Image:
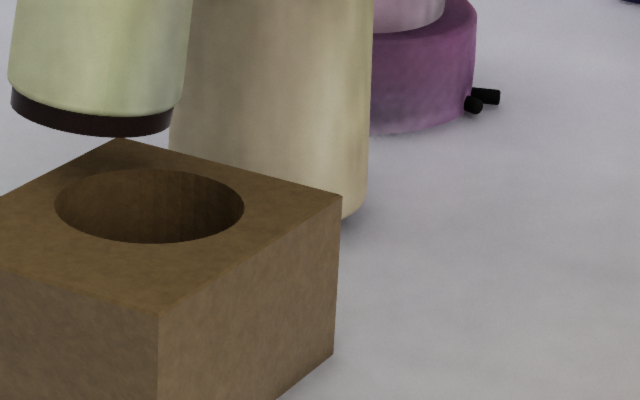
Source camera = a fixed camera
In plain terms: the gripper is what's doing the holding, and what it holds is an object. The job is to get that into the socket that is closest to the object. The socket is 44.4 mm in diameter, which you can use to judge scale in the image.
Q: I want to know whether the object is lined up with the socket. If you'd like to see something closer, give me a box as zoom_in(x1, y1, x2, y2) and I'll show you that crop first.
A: zoom_in(30, 0, 400, 370)
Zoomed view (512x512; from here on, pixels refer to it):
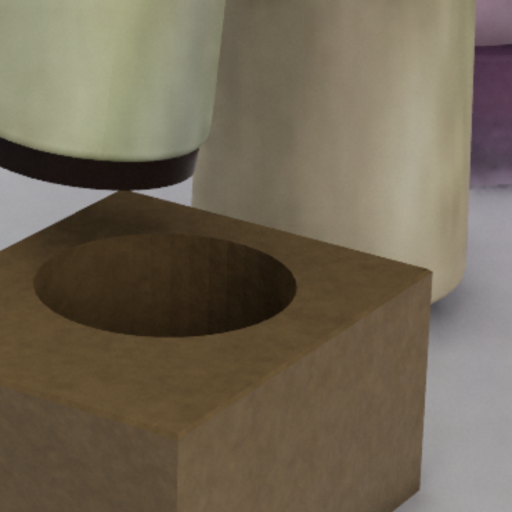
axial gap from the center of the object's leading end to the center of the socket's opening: 1.5 cm
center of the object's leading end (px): (85,153)
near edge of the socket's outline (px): (167,337)
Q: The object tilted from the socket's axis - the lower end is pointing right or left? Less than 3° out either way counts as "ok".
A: left
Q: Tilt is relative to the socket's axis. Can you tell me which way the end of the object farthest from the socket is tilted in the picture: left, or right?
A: Right
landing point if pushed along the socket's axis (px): (84,231)
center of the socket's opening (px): (165,283)
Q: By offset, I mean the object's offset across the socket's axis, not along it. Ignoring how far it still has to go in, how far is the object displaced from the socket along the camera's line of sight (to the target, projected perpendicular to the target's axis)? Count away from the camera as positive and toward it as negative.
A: +23 mm
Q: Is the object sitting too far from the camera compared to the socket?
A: Yes
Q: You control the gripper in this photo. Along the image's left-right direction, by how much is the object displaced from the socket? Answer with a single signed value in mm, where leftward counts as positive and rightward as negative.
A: +14 mm
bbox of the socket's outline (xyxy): [33, 233, 296, 337]
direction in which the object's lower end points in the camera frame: [-0.16, 0.93, 0.33]
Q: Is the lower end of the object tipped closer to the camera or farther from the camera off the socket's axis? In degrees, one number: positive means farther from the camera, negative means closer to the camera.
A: -3
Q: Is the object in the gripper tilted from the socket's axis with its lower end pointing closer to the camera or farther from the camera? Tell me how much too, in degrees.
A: closer, 3°
